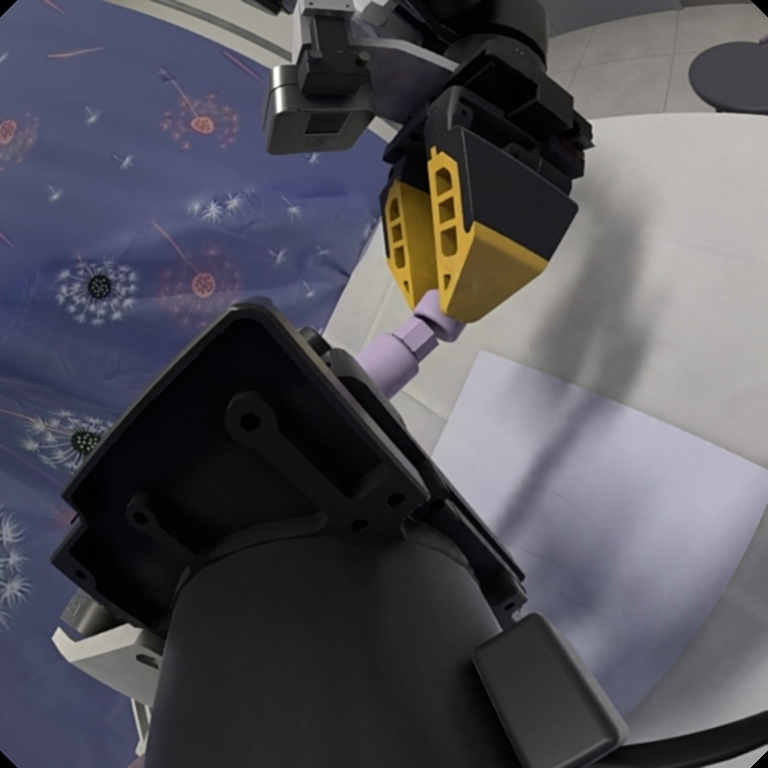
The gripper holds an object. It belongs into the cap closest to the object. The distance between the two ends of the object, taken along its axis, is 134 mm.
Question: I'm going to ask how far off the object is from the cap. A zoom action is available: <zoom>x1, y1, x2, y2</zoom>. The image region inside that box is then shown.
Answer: <zoom>350, 250, 490, 390</zoom>
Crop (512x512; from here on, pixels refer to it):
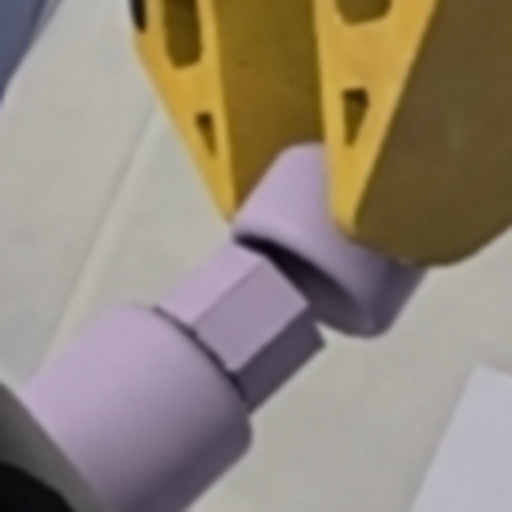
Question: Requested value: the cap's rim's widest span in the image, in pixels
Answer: 163 px
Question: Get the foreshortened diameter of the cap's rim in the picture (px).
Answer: 47 px
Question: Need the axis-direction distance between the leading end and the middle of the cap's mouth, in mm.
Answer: 3.7 mm
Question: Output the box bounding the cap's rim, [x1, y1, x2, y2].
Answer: [236, 234, 372, 336]
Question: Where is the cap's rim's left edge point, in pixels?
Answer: (236,239)
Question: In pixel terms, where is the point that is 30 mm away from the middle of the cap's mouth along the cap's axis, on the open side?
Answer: (149,503)
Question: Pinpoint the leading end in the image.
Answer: (270,300)
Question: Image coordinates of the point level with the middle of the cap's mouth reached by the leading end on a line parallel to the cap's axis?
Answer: (288,274)
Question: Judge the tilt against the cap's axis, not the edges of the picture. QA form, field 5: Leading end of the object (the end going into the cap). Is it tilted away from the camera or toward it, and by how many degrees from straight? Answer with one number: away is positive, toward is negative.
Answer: 5.2°
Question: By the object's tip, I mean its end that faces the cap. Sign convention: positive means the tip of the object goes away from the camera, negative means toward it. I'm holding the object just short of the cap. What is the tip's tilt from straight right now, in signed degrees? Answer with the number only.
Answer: 5.2
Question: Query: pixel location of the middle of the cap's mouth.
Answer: (303,286)
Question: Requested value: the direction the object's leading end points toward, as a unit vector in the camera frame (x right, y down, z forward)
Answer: [0.72, -0.67, 0.18]
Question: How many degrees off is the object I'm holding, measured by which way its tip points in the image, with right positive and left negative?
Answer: 11.6°
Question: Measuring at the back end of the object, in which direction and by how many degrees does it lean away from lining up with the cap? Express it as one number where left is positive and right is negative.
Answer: +11.6°
